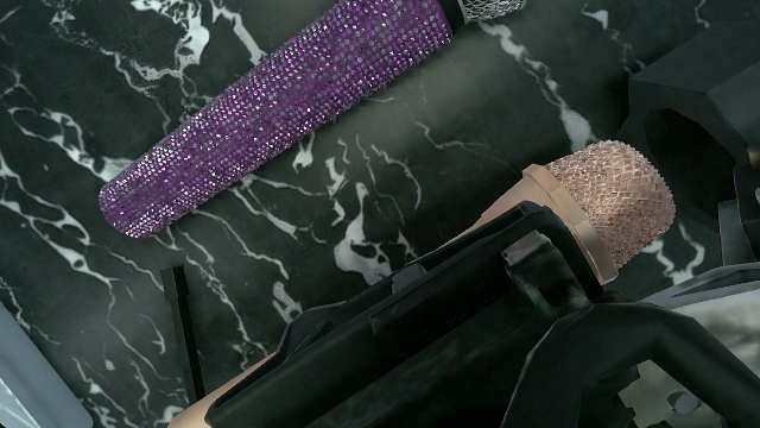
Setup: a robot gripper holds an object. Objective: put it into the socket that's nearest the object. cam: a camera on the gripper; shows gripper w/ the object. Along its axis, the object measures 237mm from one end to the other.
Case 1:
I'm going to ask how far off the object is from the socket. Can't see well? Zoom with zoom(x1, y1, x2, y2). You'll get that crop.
zoom(480, 40, 760, 320)
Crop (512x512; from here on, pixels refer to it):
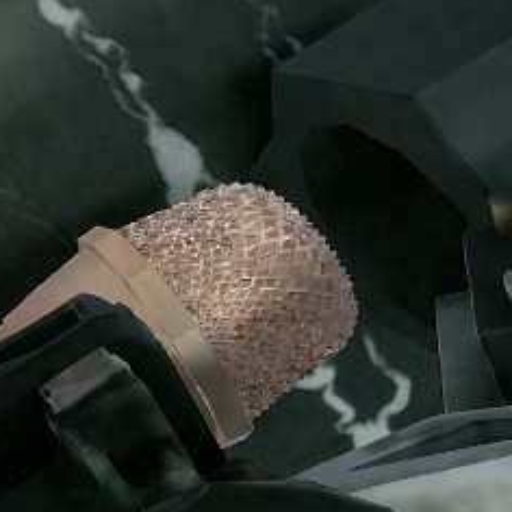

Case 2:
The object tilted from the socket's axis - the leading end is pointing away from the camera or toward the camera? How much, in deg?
away, 0.4°

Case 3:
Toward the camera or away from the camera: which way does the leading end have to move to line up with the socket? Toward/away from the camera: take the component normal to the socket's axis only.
away

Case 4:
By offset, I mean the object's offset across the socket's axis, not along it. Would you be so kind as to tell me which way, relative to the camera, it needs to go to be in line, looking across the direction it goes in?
Away from the camera
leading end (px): [305, 248]
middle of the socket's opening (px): [389, 231]
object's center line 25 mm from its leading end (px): [190, 316]
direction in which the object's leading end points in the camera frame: [0.82, -0.54, -0.19]
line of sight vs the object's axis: 71.4°
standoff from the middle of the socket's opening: 17.4 mm
